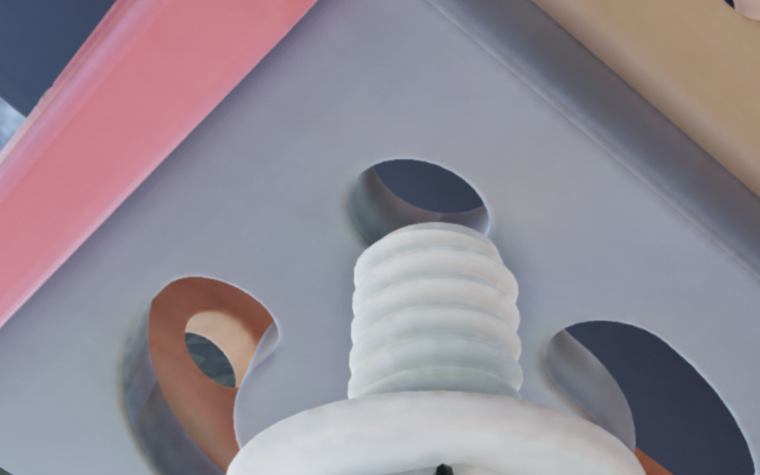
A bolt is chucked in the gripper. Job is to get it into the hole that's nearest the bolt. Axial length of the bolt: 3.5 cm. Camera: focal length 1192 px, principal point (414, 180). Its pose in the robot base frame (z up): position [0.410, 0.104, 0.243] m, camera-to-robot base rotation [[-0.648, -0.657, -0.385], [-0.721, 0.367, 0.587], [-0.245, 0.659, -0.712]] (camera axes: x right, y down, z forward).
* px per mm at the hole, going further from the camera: 6.4

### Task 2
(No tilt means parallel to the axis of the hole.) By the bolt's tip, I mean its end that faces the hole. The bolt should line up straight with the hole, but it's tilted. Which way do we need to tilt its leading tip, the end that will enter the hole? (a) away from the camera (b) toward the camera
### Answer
a

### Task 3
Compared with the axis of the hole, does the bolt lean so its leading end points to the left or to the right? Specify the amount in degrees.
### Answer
left, 15°

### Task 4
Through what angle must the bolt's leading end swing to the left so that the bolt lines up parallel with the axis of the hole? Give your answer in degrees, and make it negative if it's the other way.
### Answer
-15

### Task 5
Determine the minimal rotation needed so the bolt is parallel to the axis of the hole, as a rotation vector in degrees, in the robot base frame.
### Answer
[-5, 15, 0]

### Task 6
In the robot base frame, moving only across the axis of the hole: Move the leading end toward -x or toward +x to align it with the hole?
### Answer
-x
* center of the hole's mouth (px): (418, 216)

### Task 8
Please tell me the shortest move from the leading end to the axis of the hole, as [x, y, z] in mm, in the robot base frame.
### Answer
[-3.7, 9.8, 0.0]
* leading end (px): (430, 259)

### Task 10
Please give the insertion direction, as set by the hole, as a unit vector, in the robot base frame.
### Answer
[0.00, 0.00, -1.00]
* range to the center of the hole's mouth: 12.9 cm

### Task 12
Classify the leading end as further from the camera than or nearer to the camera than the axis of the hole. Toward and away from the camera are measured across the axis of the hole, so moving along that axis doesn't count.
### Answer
nearer

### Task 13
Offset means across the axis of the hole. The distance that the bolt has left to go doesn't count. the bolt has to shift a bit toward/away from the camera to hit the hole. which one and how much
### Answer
away, 10.2 mm
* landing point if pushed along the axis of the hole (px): (464, 159)
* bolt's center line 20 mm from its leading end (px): (430, 456)

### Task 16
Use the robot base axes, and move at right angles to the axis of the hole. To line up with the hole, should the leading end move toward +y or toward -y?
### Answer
+y
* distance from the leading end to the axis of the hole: 10.5 mm
